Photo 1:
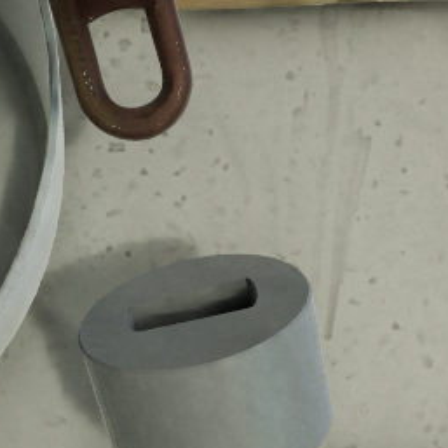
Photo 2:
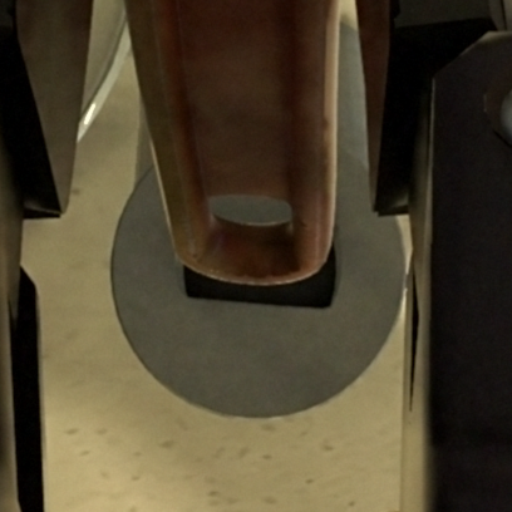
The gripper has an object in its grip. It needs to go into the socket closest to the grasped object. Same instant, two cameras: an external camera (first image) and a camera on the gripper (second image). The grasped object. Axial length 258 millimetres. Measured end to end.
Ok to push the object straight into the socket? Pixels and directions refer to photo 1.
Not yet. Swing the object's rear end 16.6° nearer to the camera, pivoting on its leading end. Move the object 2 mm further from the camera. Then push it straight in.
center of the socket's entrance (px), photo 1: (191, 306)
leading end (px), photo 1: (149, 139)
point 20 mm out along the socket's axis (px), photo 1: (168, 212)
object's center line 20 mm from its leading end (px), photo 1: (119, 24)
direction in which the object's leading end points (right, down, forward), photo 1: [0.26, 0.95, 0.16]
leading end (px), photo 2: (254, 262)
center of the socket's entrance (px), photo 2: (258, 265)
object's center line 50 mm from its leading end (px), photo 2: (243, 86)
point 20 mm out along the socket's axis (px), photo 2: (257, 254)
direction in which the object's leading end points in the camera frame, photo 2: [0.01, 0.55, 0.84]
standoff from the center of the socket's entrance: 35 mm
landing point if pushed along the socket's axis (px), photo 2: (257, 280)
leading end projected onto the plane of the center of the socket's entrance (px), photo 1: (192, 311)
